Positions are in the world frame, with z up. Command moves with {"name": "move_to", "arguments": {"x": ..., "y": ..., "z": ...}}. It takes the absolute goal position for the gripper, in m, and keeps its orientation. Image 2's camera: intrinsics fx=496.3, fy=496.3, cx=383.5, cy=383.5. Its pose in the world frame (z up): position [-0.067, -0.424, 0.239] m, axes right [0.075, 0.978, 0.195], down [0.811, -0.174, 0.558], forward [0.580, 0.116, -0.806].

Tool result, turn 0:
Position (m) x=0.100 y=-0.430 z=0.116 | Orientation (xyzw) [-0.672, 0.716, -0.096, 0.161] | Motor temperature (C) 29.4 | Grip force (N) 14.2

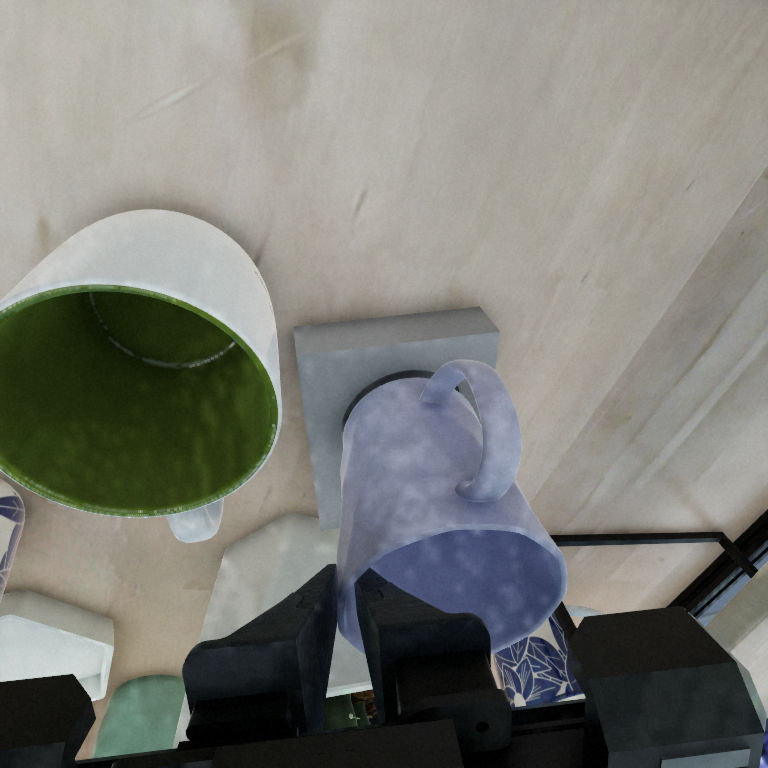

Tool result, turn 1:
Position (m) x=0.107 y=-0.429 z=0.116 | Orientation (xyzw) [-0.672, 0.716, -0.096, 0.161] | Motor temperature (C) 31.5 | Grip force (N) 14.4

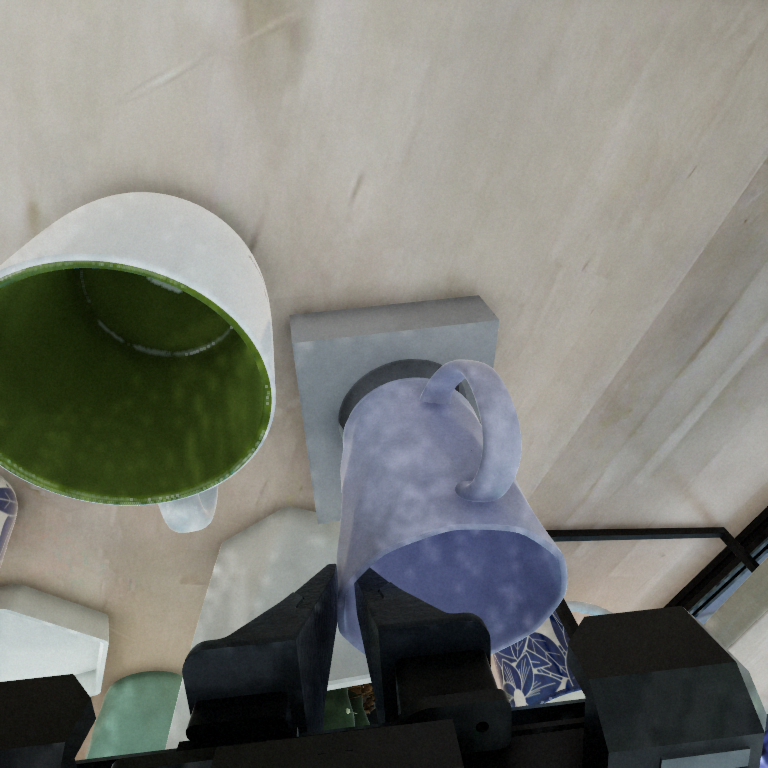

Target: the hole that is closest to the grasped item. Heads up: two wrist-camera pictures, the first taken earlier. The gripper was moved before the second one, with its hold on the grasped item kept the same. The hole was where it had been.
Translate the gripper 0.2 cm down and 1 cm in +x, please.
{"name": "move_to", "arguments": {"x": 0.117, "y": -0.429, "z": 0.114}}

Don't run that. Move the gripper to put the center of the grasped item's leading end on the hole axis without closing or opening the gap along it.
{"name": "move_to", "arguments": {"x": 0.106, "y": -0.429, "z": 0.116}}
